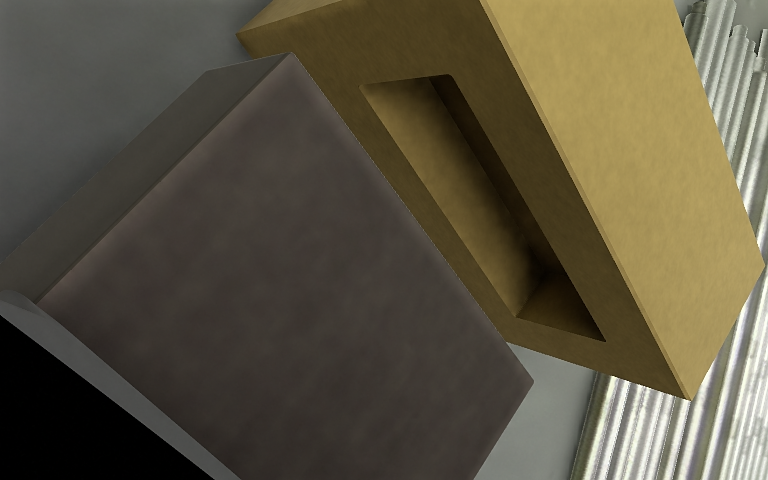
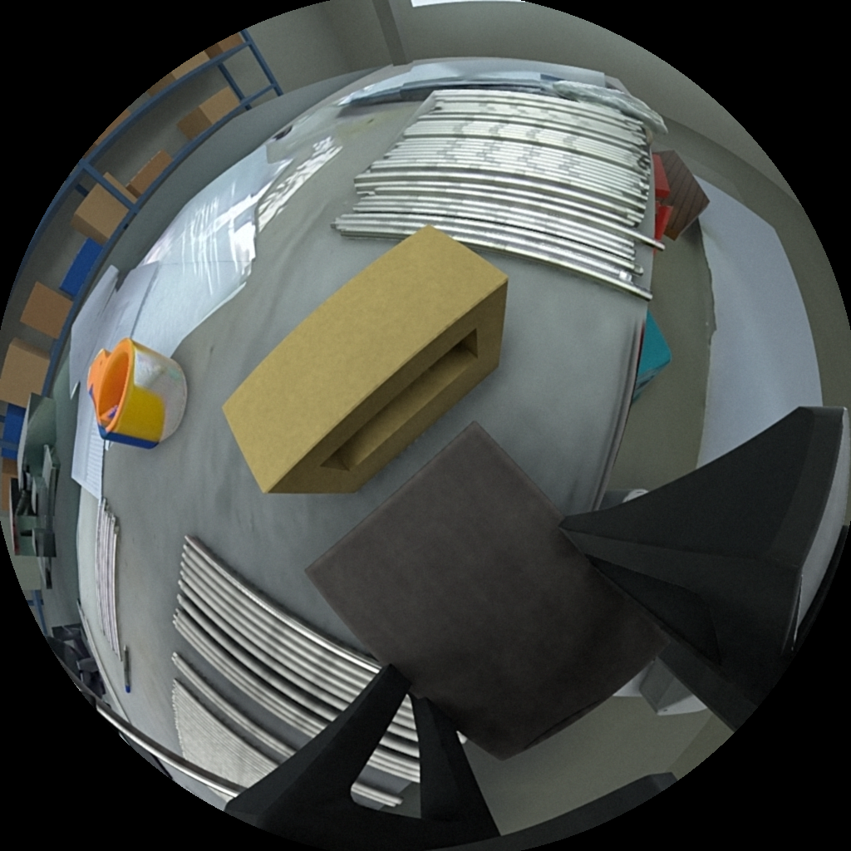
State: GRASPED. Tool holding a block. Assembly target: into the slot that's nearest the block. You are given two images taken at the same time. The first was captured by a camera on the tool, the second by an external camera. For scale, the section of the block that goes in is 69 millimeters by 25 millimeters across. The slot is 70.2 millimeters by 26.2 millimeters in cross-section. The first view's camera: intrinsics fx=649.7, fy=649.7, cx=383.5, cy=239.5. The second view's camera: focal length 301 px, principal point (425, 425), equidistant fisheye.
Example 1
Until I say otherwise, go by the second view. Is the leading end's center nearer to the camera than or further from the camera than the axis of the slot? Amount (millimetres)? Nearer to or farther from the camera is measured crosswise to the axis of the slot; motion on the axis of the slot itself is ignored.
nearer, 7.1 mm
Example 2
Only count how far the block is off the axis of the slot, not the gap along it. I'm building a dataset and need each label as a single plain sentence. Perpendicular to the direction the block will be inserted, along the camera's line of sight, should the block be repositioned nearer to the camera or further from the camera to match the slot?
It should be repositioned further from the camera.
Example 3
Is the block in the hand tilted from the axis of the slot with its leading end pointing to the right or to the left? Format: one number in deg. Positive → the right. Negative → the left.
-1
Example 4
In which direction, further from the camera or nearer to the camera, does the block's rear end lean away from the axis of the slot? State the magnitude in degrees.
nearer, 1 degree
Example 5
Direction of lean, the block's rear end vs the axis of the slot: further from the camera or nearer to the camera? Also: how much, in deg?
nearer, 1 degree
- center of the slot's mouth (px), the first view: (489, 221)
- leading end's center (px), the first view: (385, 237)
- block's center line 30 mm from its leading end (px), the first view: (261, 390)
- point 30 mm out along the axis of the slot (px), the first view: (400, 335)
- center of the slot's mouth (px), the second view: (406, 406)
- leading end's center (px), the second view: (393, 502)
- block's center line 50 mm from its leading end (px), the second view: (497, 617)
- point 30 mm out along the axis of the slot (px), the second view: (461, 469)
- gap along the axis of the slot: 24.8 mm
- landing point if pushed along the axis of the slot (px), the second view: (348, 443)
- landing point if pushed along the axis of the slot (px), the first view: (472, 133)
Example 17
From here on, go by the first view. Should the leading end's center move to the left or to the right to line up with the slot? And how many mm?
right, 12.6 mm
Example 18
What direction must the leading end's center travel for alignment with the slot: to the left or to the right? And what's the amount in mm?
right, 12.6 mm
